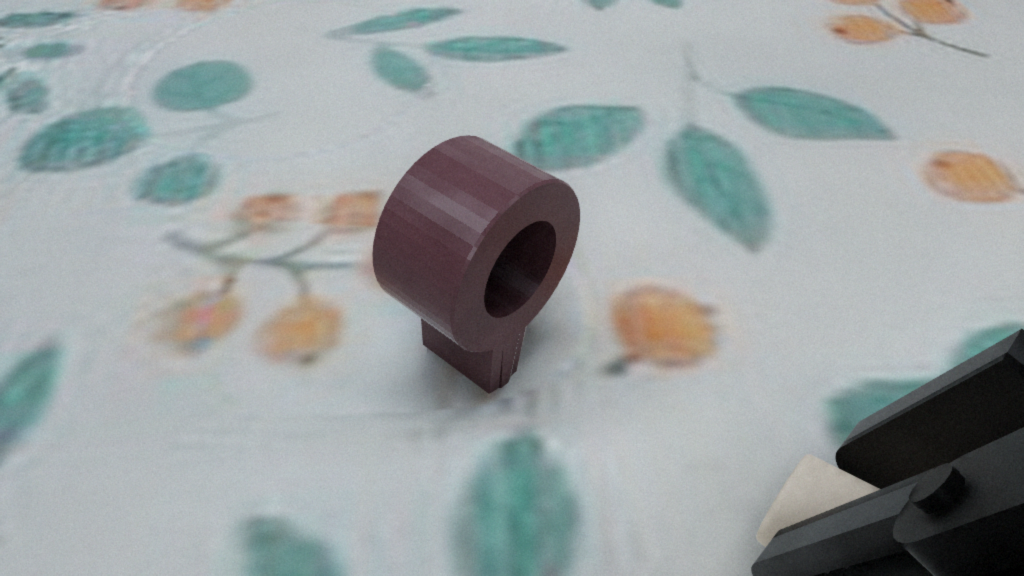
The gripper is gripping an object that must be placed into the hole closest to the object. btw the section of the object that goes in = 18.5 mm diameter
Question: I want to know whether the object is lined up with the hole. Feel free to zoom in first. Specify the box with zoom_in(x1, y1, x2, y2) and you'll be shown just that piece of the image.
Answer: zoom_in(310, 46, 840, 576)
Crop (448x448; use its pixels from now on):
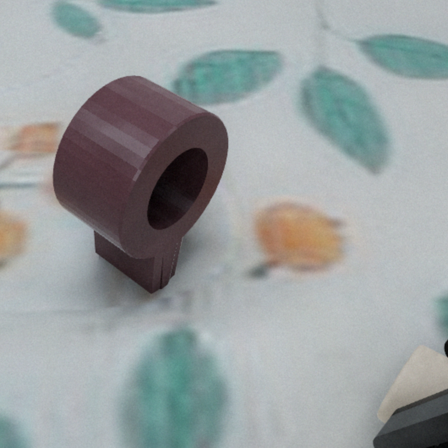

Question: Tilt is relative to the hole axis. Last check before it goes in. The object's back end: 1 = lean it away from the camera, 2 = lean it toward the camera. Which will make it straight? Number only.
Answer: 1

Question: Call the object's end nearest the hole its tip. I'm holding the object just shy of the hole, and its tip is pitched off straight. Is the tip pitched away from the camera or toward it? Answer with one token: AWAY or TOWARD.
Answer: AWAY

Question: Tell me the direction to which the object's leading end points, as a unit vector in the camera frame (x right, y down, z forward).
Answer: [-0.75, -0.45, 0.49]

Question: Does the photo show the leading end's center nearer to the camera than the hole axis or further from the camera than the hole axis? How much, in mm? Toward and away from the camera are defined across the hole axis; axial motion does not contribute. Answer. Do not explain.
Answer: 10.9 mm further

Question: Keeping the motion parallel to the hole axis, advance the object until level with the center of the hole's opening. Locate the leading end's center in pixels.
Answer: (176, 232)

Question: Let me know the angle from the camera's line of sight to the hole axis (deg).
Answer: 63

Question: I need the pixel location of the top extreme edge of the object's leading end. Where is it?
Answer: (420, 343)

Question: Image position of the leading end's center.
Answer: (398, 380)

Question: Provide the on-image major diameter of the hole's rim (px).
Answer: 93

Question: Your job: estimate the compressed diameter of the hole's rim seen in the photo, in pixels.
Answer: 42

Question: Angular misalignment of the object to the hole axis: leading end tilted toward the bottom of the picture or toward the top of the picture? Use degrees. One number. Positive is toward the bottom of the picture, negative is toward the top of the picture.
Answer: 1

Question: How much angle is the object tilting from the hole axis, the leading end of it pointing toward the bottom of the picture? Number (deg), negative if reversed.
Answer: 1

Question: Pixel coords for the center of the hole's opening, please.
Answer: (178, 189)

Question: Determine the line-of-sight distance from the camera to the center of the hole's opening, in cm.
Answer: 12.6 cm

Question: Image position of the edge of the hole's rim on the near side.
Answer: (160, 176)
